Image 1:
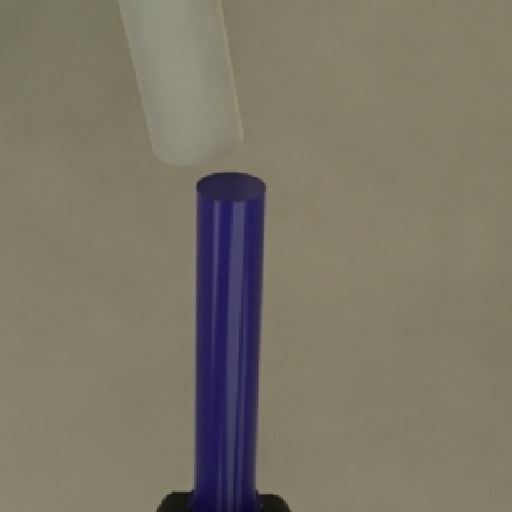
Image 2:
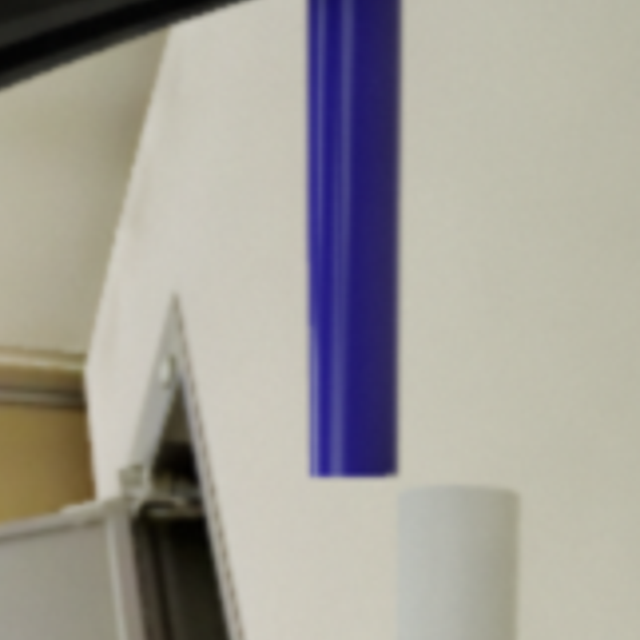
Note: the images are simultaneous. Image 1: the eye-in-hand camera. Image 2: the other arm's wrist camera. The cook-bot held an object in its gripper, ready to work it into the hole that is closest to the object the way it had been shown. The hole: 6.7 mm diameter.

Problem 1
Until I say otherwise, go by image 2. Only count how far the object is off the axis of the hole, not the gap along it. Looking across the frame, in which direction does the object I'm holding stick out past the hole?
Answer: To the left.

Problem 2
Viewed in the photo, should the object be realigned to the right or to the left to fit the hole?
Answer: Right

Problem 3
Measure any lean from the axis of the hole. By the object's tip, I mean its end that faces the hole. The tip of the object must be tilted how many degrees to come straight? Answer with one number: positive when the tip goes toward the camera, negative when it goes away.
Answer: +11°

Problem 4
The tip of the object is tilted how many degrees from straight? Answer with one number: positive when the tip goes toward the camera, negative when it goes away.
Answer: -11°

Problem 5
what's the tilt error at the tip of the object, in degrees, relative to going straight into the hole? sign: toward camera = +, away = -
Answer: -11°
